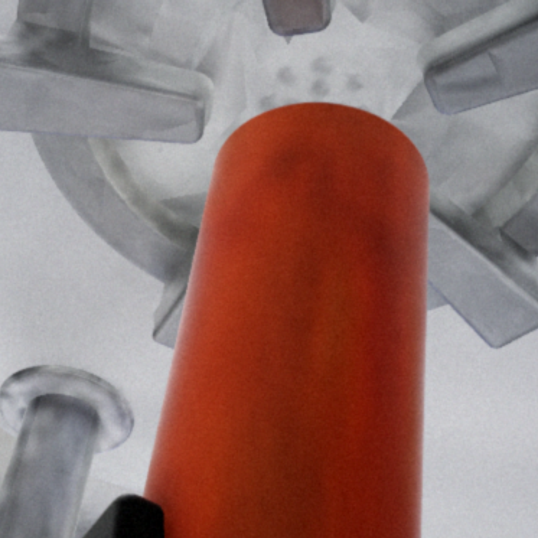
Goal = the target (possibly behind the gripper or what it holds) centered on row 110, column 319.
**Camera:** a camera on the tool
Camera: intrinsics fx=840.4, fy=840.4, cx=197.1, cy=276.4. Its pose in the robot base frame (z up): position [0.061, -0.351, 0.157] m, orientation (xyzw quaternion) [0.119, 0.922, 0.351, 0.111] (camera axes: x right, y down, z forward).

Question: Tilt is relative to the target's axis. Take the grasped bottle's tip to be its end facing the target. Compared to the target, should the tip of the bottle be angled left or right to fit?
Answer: Left.

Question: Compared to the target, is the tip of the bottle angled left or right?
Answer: Right.

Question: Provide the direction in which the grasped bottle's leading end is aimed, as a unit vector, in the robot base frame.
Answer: [-0.08, -0.12, -0.99]

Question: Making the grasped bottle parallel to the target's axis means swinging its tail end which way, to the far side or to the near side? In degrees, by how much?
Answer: near side, 8°

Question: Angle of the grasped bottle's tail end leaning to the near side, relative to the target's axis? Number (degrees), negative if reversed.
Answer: -8

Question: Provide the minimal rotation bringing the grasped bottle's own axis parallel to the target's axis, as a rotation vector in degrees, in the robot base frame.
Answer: [7, -5, 0]

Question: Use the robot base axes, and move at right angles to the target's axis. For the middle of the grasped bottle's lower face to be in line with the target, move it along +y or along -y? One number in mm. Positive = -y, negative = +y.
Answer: -9.8

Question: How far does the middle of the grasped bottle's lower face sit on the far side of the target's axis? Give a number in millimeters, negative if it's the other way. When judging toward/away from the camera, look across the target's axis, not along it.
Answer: -10.1

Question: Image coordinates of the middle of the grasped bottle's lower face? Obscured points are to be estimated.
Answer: (318, 182)

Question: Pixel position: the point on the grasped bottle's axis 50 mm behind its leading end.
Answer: (291, 448)

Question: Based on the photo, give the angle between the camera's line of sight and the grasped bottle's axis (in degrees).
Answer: 44°

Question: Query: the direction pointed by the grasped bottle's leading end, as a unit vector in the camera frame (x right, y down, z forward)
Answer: [0.16, -0.77, 0.62]

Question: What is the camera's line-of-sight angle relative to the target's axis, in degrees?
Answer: 31°

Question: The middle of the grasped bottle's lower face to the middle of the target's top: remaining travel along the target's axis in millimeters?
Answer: 39.4 mm

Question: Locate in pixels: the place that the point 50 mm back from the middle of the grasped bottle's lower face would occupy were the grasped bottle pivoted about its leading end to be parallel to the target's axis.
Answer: (312, 419)

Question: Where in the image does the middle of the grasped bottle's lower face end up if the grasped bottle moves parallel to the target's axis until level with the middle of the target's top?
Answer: (322, 67)

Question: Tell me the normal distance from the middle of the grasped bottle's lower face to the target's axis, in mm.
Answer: 10.1 mm
